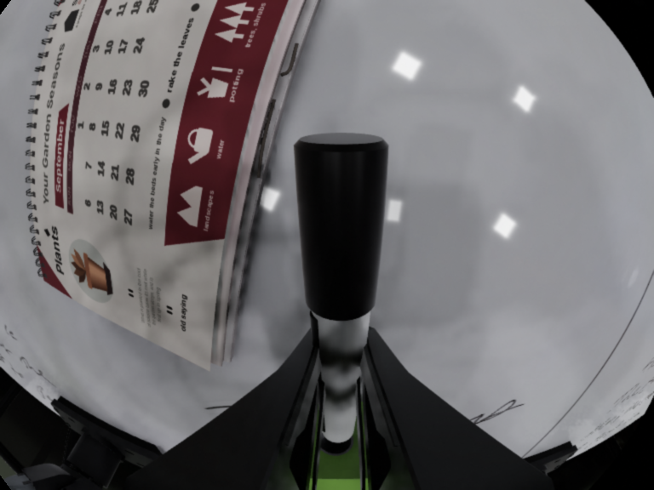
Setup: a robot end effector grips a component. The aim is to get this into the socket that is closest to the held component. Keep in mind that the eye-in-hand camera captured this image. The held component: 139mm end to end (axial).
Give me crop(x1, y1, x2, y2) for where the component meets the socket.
crop(250, 350, 380, 480)
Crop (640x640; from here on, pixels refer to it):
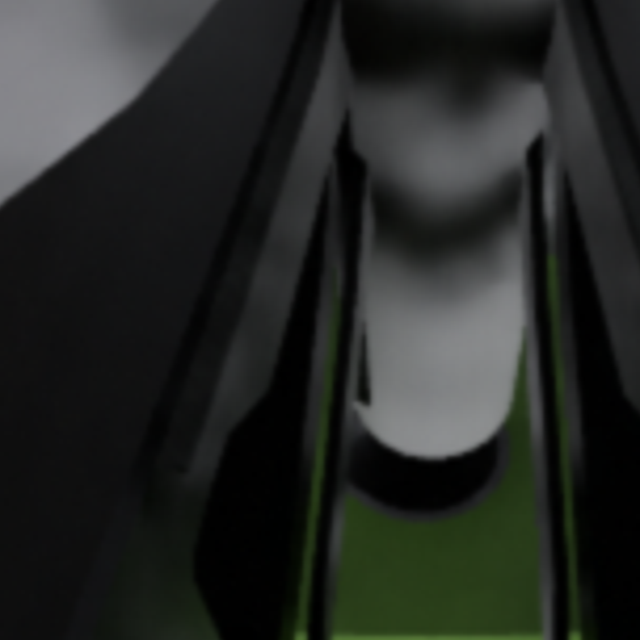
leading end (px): [433, 393]
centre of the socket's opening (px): [418, 449]
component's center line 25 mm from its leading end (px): [435, 302]
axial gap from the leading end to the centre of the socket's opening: 14 mm
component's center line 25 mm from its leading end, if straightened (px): [435, 270]
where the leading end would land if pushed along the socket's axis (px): [432, 448]
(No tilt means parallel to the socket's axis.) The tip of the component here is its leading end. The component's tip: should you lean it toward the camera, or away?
toward
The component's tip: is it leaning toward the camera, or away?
away
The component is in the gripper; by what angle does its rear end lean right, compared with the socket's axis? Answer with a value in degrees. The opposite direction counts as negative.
0
